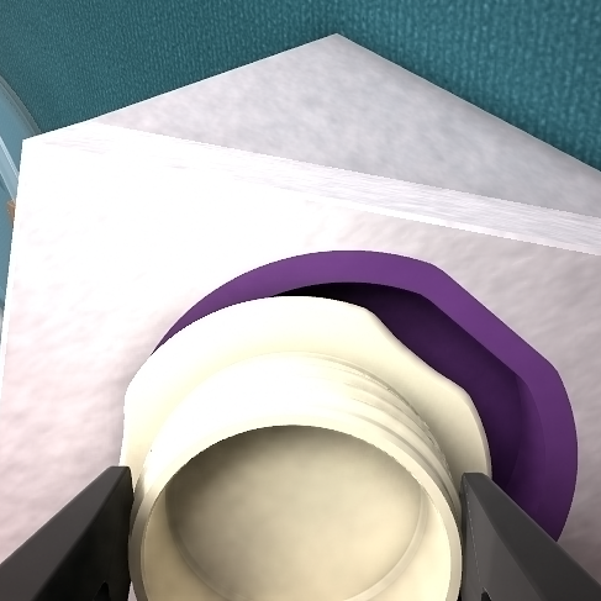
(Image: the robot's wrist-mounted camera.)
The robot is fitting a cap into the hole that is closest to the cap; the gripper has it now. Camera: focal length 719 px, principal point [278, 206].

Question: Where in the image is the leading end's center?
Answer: [296, 474]
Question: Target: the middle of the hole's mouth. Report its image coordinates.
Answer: [347, 468]
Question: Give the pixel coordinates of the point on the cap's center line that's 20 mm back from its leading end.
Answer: [294, 555]
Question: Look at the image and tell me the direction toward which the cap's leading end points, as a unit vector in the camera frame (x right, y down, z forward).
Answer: [0.03, -0.20, 0.98]
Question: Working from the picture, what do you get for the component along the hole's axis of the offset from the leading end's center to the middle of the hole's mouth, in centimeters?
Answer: 0.15 cm
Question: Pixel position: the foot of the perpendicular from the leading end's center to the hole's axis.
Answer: [347, 473]
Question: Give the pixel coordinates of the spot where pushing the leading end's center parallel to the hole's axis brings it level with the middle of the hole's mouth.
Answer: [296, 469]
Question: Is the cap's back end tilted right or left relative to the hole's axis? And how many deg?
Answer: Right, 0.1 degrees
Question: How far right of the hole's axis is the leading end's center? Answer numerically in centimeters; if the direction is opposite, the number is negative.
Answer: -0.86
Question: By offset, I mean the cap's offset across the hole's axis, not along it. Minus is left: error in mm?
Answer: -8.6 mm
